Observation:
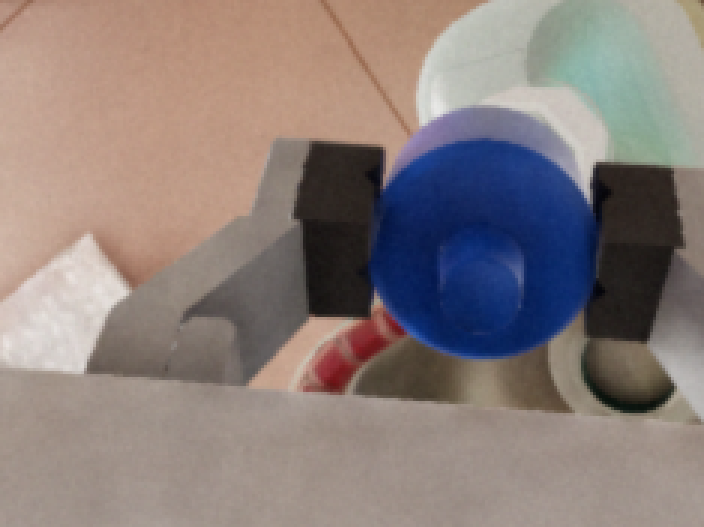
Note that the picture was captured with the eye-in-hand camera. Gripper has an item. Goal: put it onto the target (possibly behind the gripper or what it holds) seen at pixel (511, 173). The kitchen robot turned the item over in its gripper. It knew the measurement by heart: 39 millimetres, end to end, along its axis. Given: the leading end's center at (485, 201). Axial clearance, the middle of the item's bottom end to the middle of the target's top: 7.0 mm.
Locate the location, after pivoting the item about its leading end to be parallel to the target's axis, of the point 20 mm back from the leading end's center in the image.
(443, 233)
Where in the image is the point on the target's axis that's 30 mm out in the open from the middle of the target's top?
(452, 215)
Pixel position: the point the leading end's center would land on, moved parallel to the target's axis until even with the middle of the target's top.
(497, 192)
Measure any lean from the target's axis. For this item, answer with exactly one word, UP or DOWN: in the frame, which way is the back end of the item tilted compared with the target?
DOWN
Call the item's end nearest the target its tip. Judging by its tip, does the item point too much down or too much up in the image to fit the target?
up
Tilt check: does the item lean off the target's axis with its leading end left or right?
Left
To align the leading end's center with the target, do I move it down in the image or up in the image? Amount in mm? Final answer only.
3.1 mm up
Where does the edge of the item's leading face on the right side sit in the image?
(585, 201)
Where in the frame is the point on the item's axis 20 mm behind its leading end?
(483, 245)
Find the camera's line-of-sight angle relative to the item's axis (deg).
16
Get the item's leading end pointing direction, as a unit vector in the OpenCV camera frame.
[0.07, -0.25, 0.97]
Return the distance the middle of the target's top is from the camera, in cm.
15.1 cm
